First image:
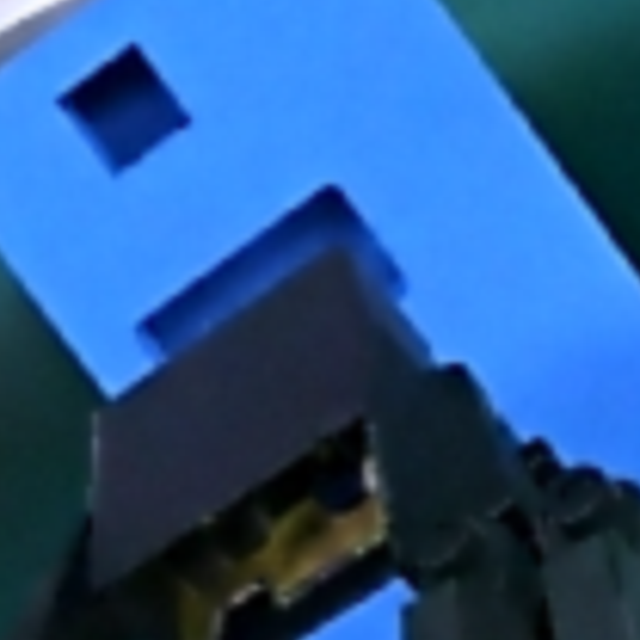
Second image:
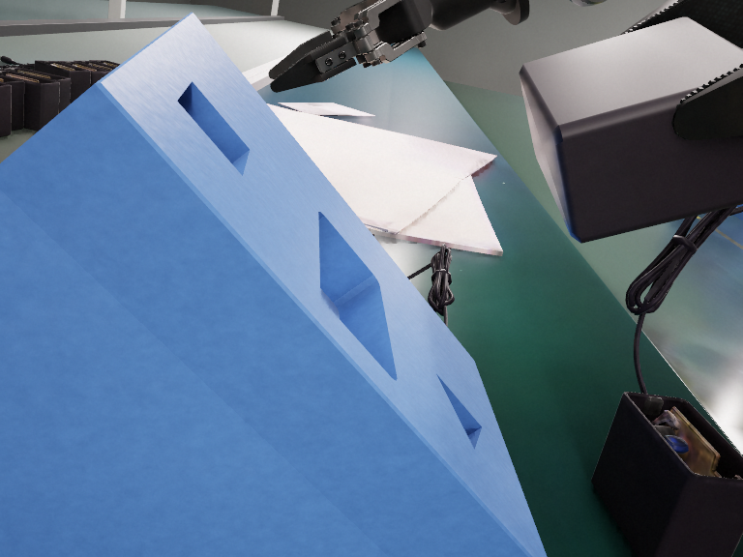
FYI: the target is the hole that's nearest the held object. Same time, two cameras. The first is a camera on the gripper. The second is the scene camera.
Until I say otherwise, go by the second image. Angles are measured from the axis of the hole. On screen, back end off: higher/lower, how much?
Lower, 20°

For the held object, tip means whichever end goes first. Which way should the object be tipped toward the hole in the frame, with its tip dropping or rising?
dropping

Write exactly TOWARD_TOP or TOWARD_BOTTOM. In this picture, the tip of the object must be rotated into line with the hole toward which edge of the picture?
TOWARD_BOTTOM

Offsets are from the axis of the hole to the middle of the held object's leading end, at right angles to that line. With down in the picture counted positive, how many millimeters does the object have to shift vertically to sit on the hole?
2.0 mm

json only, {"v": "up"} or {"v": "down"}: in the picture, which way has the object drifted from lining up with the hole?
{"v": "up"}

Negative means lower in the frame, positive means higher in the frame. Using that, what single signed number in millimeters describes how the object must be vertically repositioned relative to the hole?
-2.0 mm

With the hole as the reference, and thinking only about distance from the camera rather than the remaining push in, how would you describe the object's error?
Closer to the camera than the target

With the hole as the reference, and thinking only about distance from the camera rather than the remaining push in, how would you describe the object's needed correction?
Further from the camera
